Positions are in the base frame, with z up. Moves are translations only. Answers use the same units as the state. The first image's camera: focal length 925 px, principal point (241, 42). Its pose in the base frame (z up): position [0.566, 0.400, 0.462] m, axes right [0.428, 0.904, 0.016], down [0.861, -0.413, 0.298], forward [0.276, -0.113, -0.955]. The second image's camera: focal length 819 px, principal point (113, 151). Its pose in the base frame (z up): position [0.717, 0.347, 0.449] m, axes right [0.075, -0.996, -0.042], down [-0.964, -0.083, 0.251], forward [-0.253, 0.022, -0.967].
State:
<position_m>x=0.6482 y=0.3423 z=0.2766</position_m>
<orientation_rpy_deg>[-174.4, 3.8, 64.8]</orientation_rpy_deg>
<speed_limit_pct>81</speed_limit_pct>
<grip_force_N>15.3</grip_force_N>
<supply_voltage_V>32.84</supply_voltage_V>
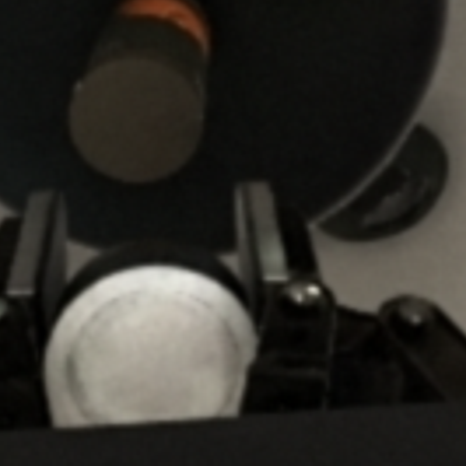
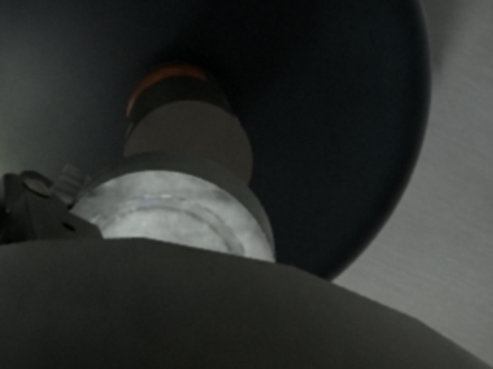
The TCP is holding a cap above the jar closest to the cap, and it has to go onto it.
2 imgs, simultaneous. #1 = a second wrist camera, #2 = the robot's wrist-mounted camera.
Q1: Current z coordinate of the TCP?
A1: 0.2766

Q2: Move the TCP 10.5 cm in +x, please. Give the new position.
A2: x=0.7532 y=0.3423 z=0.2766

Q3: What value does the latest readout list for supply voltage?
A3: 32.84 V
